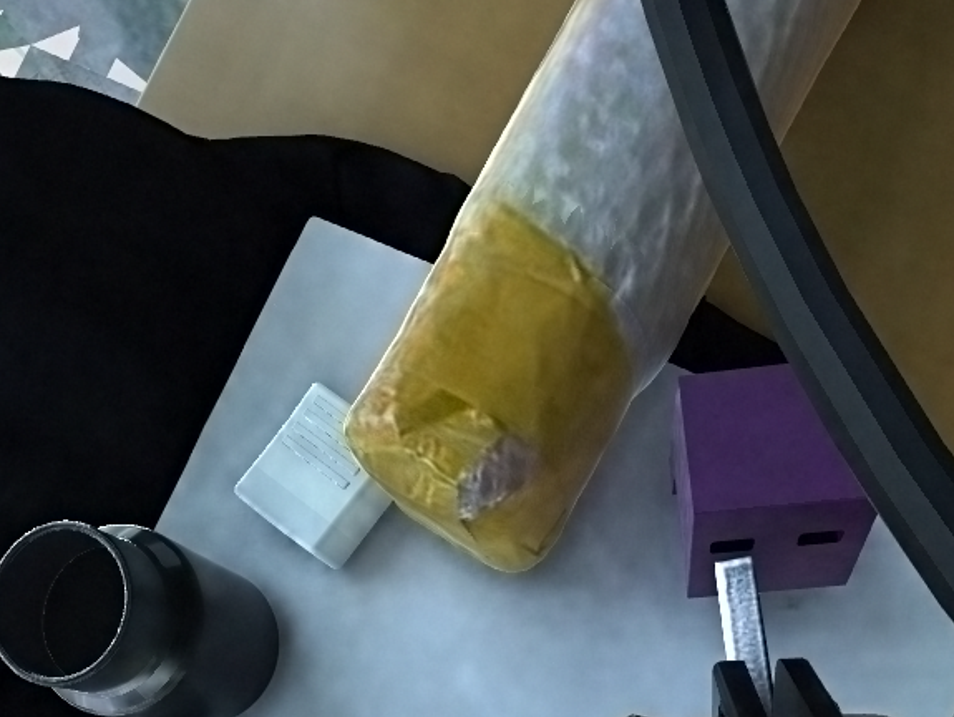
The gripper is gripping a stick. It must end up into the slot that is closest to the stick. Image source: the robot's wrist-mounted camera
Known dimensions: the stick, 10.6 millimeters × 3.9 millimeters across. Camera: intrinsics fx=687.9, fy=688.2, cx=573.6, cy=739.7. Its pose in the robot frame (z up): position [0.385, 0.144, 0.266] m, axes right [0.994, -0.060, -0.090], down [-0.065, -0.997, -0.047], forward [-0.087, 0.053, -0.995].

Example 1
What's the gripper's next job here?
Roll the stick 11° clockwise, as seen from its back end. Then push it straight in.

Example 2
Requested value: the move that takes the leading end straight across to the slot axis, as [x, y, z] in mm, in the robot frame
[0.1, 0.0, -0.1]

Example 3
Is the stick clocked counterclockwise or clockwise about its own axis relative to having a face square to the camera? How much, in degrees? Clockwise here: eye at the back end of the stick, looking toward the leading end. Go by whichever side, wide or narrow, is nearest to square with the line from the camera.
0°

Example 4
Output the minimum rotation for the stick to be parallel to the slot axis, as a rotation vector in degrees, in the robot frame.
[1, 0, 0]

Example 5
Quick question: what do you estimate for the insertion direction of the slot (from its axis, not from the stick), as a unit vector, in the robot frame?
[0.00, 0.95, -0.32]

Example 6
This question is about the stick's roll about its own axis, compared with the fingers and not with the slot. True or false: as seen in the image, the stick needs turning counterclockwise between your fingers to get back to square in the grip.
False

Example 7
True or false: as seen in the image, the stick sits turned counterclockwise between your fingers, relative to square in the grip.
True

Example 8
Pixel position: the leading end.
(733, 561)

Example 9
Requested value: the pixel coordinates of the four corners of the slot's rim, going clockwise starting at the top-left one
(710, 542), (755, 538), (752, 550), (709, 554)

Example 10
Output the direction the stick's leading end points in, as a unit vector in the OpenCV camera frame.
[-0.02, -0.92, 0.38]

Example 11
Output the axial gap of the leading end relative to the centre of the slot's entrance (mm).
5 mm

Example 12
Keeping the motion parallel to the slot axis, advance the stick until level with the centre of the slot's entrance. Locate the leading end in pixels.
(731, 546)
